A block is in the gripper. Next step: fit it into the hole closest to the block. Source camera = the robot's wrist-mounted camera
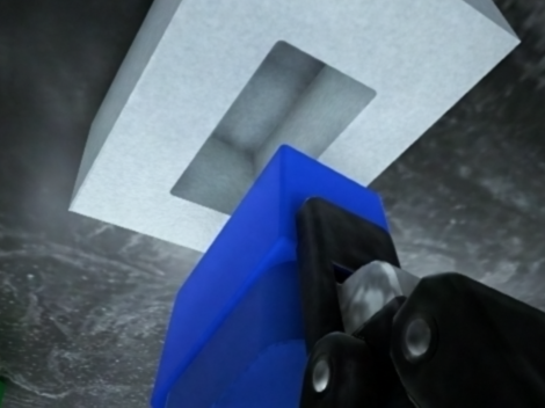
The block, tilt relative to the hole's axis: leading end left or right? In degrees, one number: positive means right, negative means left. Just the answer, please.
3.8

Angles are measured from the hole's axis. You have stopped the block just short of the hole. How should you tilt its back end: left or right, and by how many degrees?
Right, 3.8°

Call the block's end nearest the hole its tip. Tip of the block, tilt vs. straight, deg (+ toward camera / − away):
-13.8°

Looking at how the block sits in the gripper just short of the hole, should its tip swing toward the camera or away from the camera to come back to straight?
Its tip should swing 13.8° toward the camera.

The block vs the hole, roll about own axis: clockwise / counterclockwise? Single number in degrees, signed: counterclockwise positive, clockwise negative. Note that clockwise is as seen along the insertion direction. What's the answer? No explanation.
1.3

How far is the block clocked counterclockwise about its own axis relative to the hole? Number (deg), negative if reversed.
1.3

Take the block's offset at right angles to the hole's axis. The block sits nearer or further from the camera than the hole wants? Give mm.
Further, 18 mm.

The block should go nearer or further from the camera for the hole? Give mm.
Nearer, 18 mm.

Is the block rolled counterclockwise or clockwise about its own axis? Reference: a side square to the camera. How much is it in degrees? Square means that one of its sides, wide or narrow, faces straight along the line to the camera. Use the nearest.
29.5° clockwise
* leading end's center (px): [271, 249]
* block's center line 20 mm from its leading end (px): [269, 300]
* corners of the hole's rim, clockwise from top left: [279, 38], [379, 92], [256, 224], [168, 193]
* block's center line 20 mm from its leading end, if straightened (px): [275, 311]
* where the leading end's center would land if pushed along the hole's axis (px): [267, 188]
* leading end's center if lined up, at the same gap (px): [270, 209]
